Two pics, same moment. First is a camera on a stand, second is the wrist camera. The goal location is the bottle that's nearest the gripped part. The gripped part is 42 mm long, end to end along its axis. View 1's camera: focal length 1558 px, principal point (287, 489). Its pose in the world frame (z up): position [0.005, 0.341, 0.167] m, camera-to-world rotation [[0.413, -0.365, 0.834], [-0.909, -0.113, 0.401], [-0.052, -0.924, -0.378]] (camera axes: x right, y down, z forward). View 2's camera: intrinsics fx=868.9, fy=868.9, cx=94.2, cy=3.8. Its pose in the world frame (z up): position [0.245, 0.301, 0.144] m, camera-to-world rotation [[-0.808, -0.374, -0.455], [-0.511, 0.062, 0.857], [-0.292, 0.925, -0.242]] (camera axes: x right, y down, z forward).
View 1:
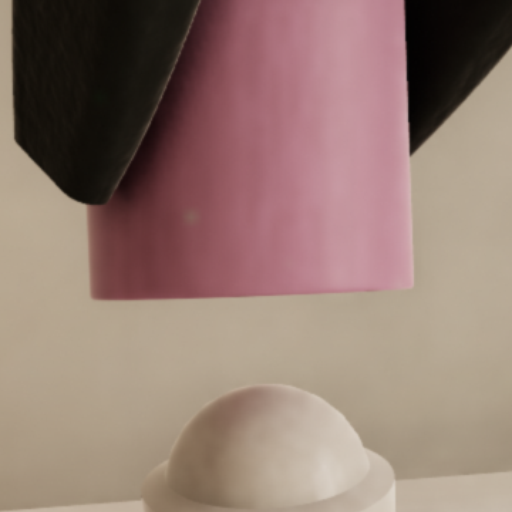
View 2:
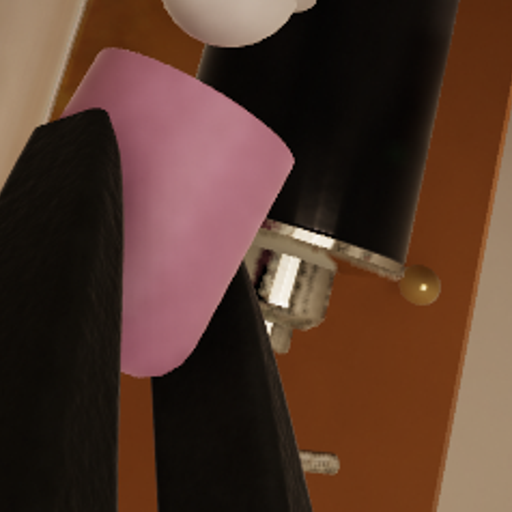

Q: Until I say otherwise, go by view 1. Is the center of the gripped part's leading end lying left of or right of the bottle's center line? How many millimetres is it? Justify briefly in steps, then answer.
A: Leading end at (252, 294), bottle at (262, 390)
Gap along the axis ≈ 11.7 mm
Pushed straight on, it lands at (258, 391)
Its miss has a component of 3.6 px left
Scale that way ≈ 8.55 px/mm
Offset = 3.6 / 8.55 = 0.4 mm
=> left, 0.4 mm
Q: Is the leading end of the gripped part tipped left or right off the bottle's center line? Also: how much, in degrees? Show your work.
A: Leading end at (252, 294)
30 mm back along its center line: (241, 22)
If it were straight, that would be at (235, 21)
The difference has a component of 6.3 px right
At about 9.17 px/mm, that's 6.3 / 9.17 = 0.7 mm
Its rear end leans asin(0.7 / 30) = 1° that way, so its leading end points left
=> left, 1°
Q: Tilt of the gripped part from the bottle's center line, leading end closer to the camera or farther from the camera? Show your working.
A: If it were straight, the gripped part would be seen about 75° from end-on
It's seen about 89° from end-on
Its rear end leans 89 - 75 = 14° farther from the camera, so its leading end points closer to the camera
=> closer
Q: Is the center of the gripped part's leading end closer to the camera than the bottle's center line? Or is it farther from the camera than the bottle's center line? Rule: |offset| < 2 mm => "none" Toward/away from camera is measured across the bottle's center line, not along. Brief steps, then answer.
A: View 1: leading end at (252, 294), bottle at (262, 390)
View 2: leading end at (193, 108), bottle at (211, 42)
Let g be the gap along the axis, d the offset away from view 1's camera, and s the offset to the right in view 1
s ≈ -0.4 mm
In view 1 it looks 11.0 mm out along the axis: 0.95 g + 0.32 d = 11.0
In view 2 it looks 0.2 mm across the axis (right is positive): -0.99 d + 0.17 s = 0.2
Solving: g = 11.7 mm, d = -0.3 mm
=> none
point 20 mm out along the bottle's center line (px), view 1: (251, 221)
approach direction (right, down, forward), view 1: [0.05, 0.92, 0.38]
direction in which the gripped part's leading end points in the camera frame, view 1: [0.04, 0.99, 0.14]
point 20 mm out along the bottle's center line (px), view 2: (179, 155)
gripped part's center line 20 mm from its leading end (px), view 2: (133, 213)
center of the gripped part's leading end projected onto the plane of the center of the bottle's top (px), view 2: (212, 42)
